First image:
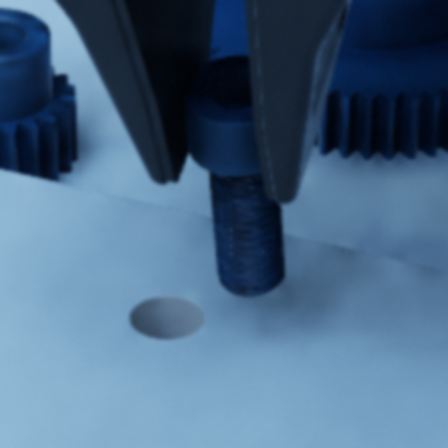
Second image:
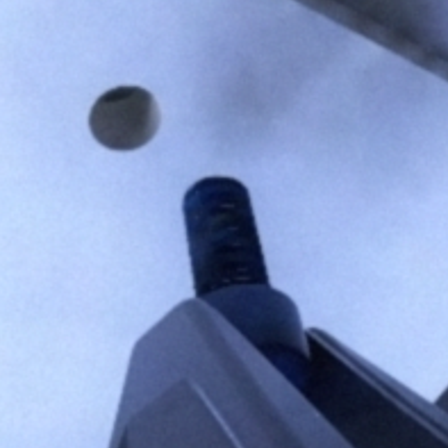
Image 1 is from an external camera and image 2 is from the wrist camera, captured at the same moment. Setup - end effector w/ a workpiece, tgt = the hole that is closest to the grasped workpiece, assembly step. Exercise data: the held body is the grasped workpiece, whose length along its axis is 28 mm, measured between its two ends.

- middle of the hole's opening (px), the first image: (167, 316)
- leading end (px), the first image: (251, 273)
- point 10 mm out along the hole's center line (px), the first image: (166, 248)
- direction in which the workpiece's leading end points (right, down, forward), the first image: [0.06, 0.75, 0.66]
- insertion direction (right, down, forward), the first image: [-0.01, 0.84, 0.55]
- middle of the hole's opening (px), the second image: (126, 119)
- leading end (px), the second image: (215, 198)
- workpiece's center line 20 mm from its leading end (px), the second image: (238, 323)
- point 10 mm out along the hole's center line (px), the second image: (138, 160)
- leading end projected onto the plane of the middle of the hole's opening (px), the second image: (198, 157)
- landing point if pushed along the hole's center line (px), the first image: (250, 341)
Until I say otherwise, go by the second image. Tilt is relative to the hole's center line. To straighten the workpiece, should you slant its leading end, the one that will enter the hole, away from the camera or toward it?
away
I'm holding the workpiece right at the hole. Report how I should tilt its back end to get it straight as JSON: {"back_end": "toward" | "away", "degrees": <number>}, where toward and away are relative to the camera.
{"back_end": "toward", "degrees": 6}
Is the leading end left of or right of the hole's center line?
right
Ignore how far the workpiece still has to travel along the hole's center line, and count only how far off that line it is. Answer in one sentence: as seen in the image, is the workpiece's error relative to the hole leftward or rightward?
Its error is rightward.
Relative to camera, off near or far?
Far
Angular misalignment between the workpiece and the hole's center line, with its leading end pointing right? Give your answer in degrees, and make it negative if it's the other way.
7
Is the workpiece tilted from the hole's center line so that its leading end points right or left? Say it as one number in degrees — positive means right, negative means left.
7
